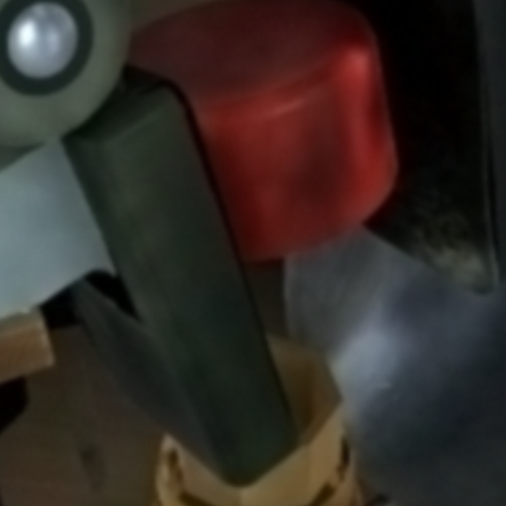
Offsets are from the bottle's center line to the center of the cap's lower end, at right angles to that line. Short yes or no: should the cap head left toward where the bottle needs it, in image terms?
Yes
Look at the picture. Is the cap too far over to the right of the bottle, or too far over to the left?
right
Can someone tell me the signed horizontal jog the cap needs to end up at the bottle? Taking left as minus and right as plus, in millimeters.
-2.2 mm
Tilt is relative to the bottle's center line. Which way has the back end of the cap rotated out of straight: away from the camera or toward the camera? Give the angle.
Toward the camera, 2°
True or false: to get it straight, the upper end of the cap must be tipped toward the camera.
False
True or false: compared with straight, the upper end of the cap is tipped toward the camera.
True
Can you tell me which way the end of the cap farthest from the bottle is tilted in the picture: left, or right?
Left
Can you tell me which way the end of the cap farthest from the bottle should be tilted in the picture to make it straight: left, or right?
Right
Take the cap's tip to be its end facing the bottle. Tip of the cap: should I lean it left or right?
Left.
